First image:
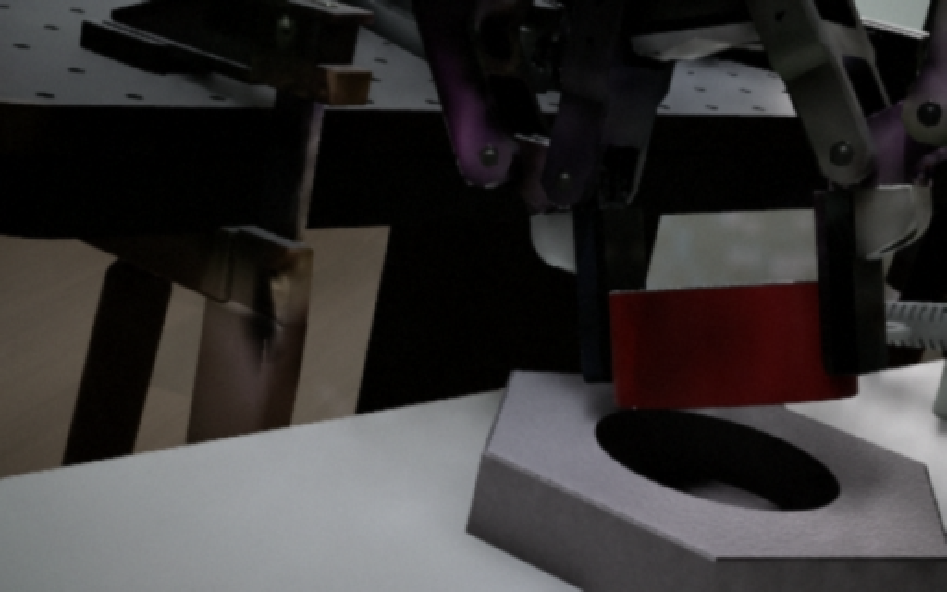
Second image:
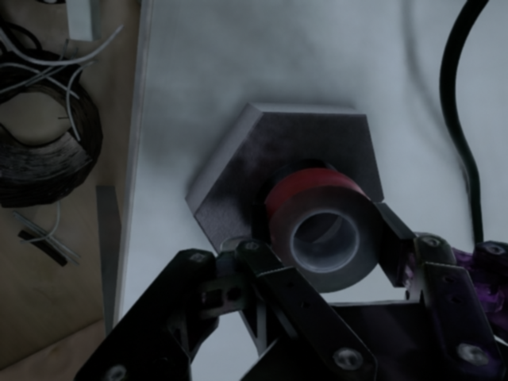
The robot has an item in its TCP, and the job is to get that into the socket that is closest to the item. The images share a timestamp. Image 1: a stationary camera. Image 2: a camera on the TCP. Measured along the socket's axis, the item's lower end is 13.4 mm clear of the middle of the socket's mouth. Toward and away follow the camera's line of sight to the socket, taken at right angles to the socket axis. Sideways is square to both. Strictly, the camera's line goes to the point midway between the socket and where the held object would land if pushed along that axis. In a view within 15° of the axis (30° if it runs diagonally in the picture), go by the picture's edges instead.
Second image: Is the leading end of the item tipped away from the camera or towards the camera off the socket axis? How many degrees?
away, 20.0°

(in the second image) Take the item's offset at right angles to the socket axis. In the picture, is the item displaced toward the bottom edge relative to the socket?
No

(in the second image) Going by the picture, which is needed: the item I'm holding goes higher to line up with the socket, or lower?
lower
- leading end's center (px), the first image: (736, 400)
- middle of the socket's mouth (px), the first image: (717, 457)
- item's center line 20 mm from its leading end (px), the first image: (730, 307)
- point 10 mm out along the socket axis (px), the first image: (727, 414)
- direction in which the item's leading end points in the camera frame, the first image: [0.06, 1.00, -0.01]
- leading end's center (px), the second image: (315, 217)
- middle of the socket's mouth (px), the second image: (300, 206)
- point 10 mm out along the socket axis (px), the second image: (309, 216)
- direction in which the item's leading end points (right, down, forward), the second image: [-0.02, -0.34, 0.94]
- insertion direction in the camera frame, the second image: [-0.38, -0.43, 0.82]
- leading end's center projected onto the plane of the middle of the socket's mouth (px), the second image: (301, 205)
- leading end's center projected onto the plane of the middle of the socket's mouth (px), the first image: (721, 458)
